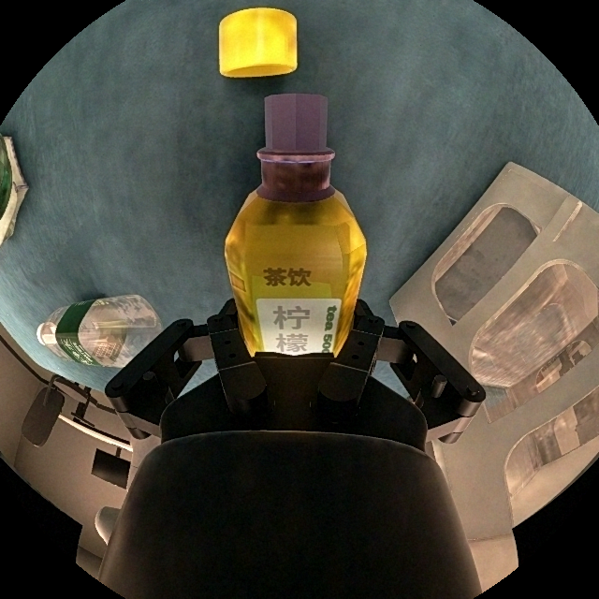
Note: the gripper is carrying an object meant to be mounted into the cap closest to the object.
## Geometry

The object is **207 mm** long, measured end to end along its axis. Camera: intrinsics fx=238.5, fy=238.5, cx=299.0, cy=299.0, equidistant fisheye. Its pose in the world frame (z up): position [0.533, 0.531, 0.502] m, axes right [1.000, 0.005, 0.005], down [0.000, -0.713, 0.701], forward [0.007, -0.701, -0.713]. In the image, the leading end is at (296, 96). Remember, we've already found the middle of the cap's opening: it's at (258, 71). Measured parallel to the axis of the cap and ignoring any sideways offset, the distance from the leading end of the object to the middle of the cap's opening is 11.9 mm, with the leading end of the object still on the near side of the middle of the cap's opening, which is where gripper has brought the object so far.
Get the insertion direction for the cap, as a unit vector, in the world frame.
[0.00, 1.00, 0.00]
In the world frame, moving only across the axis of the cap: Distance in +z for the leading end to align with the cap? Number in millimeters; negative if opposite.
-1.5
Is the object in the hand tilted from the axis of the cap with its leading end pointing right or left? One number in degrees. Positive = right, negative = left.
0
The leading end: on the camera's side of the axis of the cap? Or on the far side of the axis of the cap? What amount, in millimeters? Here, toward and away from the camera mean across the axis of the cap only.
Hard to tell from this view: somewhere between 6.0 mm to the camera's side and 4.0 mm to the far side. A closer look or another angle would help.
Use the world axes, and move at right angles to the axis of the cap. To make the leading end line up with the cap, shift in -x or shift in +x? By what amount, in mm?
-x, 14.6 mm
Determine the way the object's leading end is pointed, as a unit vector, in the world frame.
[0.00, 1.00, -0.02]
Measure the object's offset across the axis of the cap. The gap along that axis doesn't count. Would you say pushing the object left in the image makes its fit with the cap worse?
No
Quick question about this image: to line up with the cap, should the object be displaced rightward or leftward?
It should be displaced leftward.
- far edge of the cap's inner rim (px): (260, 76)
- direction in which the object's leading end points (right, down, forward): [0.01, -0.73, -0.69]
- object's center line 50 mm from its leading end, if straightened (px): (296, 206)
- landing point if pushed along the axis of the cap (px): (296, 69)
